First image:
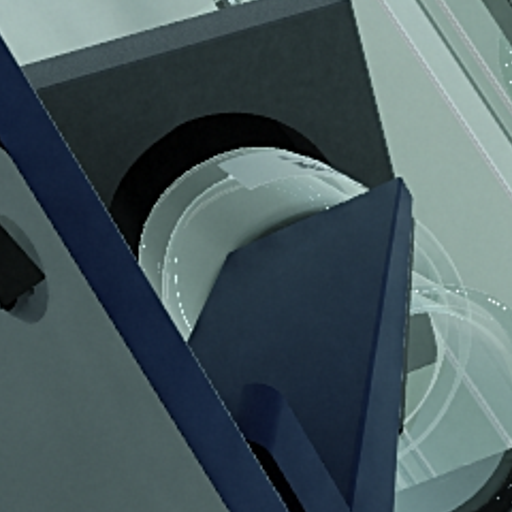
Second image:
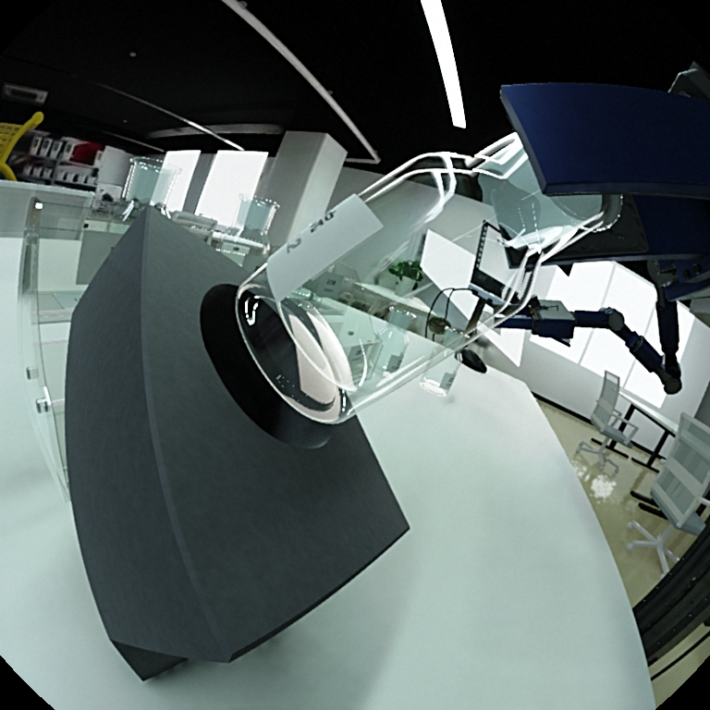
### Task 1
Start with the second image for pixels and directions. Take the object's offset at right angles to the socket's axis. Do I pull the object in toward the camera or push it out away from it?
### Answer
Pull it in toward the camera, 5 mm.

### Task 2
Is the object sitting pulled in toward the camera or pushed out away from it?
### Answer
Pushed out away from the camera, 5 mm.

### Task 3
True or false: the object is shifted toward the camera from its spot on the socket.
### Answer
False
